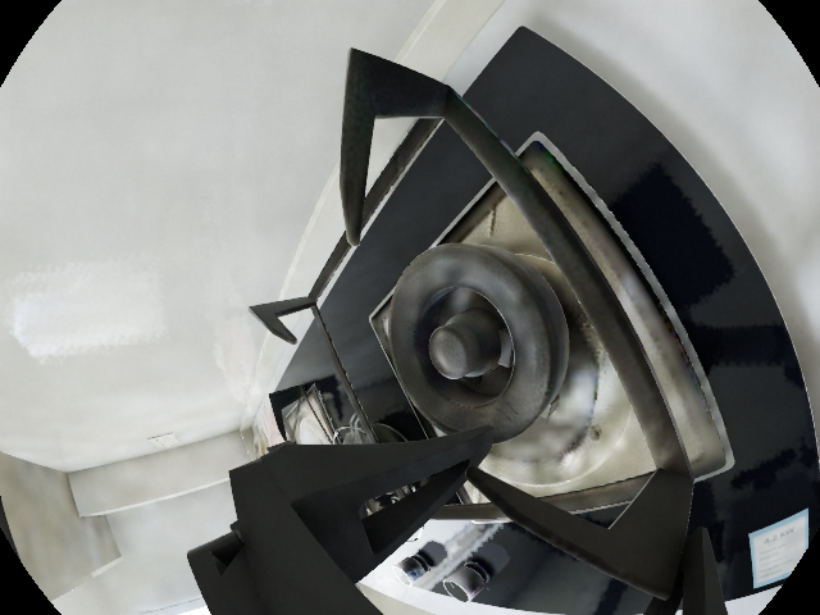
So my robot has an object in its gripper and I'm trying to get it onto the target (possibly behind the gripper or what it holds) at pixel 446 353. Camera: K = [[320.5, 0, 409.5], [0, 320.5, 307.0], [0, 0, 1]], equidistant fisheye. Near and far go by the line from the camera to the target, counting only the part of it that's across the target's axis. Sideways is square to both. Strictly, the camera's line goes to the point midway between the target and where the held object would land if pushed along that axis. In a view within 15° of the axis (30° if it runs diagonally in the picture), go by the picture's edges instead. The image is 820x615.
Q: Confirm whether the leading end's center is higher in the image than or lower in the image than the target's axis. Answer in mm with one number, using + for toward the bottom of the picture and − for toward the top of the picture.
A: 0.2
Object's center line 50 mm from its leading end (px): (357, 389)
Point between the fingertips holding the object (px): (591, 490)
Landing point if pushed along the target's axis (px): (434, 358)
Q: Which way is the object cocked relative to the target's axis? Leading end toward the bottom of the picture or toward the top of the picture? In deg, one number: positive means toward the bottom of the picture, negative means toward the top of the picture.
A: -1
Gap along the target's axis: 6.3 mm
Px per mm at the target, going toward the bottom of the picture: 1.7
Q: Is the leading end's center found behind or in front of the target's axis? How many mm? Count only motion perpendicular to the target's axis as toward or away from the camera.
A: Behind, 10.7 mm
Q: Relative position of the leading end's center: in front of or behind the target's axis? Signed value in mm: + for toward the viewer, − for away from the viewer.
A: -10.7
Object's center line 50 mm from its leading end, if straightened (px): (356, 387)
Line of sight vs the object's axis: 48 degrees
